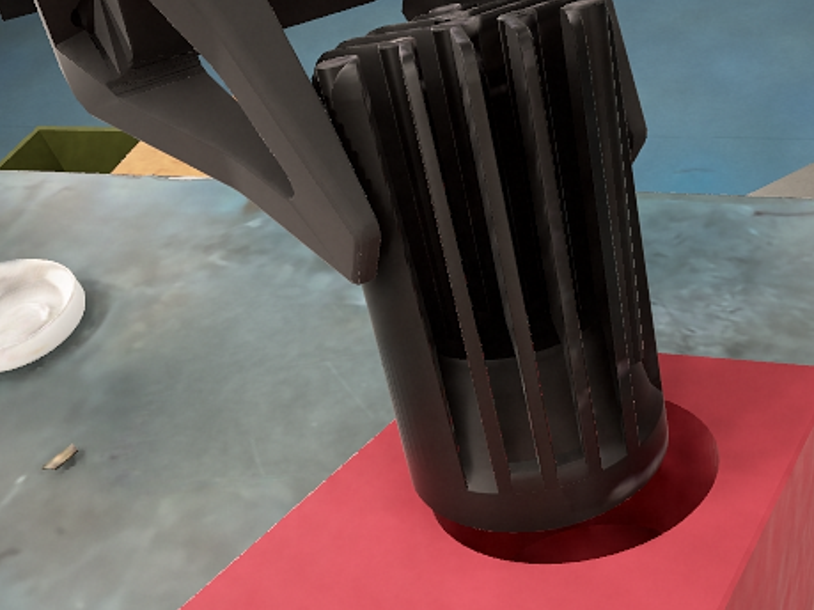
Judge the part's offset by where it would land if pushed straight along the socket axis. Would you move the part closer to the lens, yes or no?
Yes
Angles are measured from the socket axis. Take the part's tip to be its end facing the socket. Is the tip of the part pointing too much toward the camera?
No
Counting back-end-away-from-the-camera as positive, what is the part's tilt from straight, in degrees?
-3 degrees
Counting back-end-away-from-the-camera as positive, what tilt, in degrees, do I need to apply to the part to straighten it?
3 degrees
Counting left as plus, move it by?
-5 mm
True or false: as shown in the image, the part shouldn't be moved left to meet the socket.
True
